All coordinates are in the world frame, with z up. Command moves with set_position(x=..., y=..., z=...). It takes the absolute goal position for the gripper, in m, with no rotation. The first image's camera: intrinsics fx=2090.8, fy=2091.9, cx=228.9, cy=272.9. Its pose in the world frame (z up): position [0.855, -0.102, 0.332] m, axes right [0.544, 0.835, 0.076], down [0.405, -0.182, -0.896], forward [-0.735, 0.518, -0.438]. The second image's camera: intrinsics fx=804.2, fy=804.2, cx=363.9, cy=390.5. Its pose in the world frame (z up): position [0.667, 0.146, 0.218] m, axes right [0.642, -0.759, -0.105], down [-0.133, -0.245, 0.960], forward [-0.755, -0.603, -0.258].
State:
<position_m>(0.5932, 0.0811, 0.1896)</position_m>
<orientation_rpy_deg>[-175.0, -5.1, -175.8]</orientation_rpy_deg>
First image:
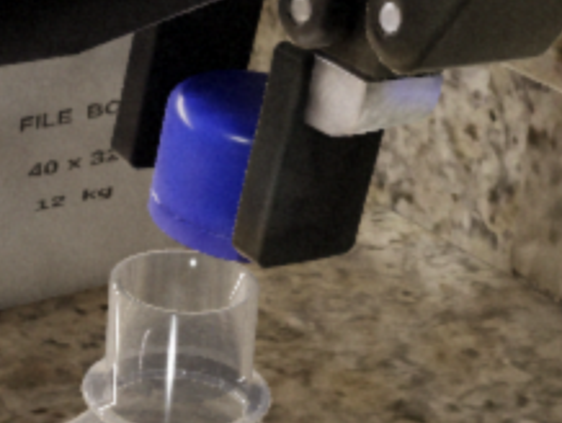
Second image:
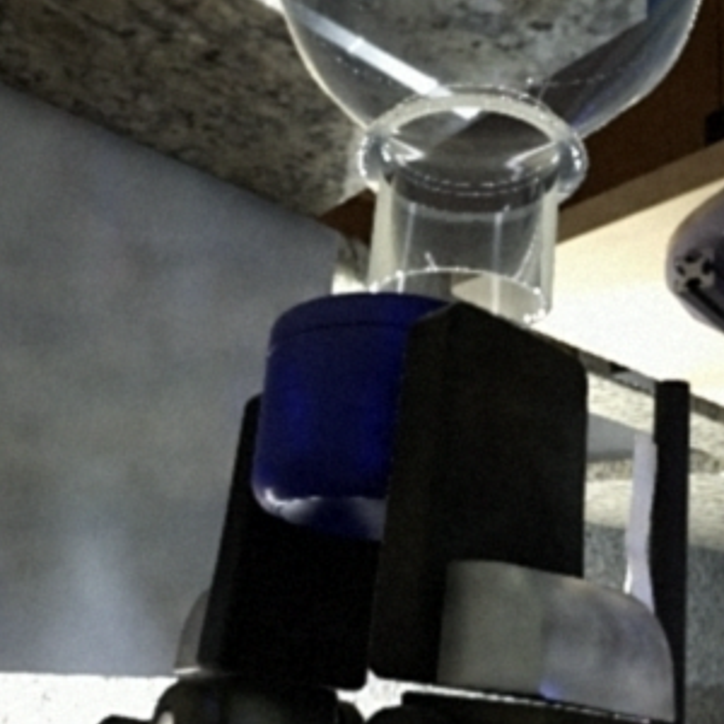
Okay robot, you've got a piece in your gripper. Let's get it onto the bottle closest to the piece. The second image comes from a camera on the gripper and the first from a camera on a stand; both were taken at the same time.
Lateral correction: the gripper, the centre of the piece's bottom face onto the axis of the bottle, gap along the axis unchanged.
set_position(x=0.5942, y=0.0708, z=0.1896)
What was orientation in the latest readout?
[-175.0, -5.1, -175.8]
